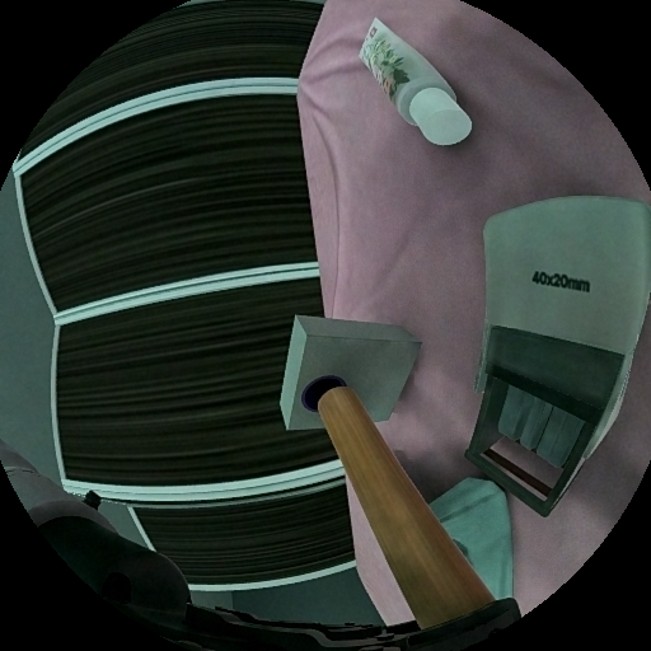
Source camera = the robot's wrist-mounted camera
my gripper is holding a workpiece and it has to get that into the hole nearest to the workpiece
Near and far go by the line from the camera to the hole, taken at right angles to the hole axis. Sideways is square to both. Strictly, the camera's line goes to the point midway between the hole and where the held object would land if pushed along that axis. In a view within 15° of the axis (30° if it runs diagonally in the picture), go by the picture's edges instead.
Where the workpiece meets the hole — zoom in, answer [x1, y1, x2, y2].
[230, 270, 480, 520]
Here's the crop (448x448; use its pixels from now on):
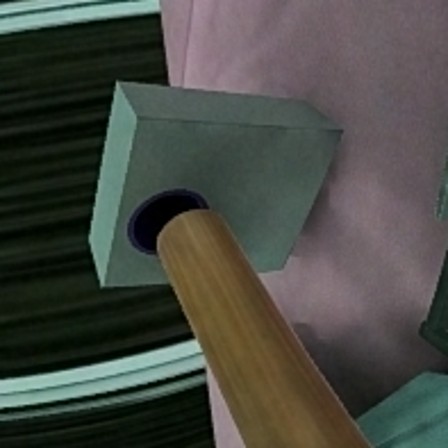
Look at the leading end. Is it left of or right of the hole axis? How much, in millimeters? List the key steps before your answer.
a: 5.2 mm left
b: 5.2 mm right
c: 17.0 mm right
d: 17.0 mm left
Leading end at (190, 235), hole at (169, 224)
Gap along the axis ≈ 8.5 mm
Pushed straight in, it lands at (183, 221)
Its miss has a component of 13.6 px right
Scale that way ≈ 2.64 px/mm
Offset = 13.6 / 2.64 = 5.2 mm
Answer: b
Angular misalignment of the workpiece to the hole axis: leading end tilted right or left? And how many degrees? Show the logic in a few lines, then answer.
Leading end at (190, 235)
50 mm back along its center line: (247, 342)
If it were straight, that would be at (250, 342)
The difference has a component of 2.4 px left
At about 3.47 px/mm, that's 2.4 / 3.47 = 0.7 mm
Its tail end leans asin(0.7 / 50) = 1° that way, so its leading end points right
Answer: Right, 1°
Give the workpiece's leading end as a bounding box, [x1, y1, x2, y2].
[155, 206, 224, 261]
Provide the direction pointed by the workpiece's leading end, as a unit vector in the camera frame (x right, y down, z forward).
[-0.29, -0.40, 0.87]
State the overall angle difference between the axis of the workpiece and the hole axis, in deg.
1°
